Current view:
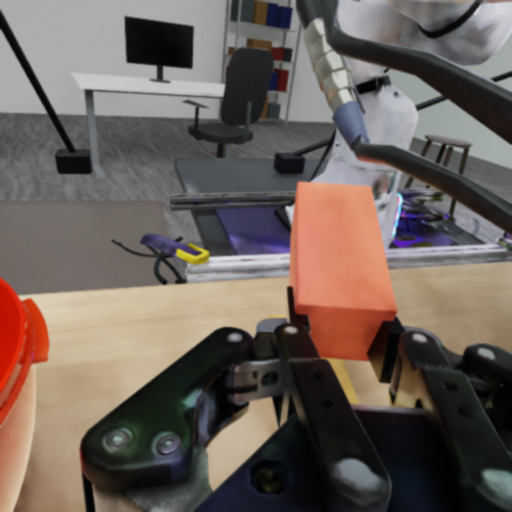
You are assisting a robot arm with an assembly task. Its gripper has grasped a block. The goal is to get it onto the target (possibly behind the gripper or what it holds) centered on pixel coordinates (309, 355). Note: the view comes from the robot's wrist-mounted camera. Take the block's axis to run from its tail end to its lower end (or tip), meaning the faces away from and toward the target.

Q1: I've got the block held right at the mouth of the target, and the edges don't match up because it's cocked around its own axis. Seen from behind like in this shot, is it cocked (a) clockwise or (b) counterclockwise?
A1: a
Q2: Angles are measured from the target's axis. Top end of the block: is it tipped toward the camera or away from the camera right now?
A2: toward
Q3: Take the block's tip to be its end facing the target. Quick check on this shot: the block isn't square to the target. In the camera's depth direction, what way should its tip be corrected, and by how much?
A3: Toward the camera, 17°
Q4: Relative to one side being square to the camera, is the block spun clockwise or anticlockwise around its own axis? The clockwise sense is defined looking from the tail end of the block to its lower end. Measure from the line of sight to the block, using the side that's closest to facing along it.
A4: anticlockwise
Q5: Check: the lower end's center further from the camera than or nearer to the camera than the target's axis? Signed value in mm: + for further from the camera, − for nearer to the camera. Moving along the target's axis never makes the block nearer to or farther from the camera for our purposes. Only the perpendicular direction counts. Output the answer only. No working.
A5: -0.4
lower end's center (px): (325, 289)
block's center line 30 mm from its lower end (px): (336, 246)
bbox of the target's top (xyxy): [268, 313, 364, 412]
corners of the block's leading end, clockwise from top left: (290, 234), (355, 239), (373, 363), (286, 355)
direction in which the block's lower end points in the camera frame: [-0.02, 0.70, 0.72]
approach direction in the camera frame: [-0.11, 0.86, 0.49]
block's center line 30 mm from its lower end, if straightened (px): (338, 235)
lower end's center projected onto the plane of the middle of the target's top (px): (309, 356)
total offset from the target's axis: 0.5 mm
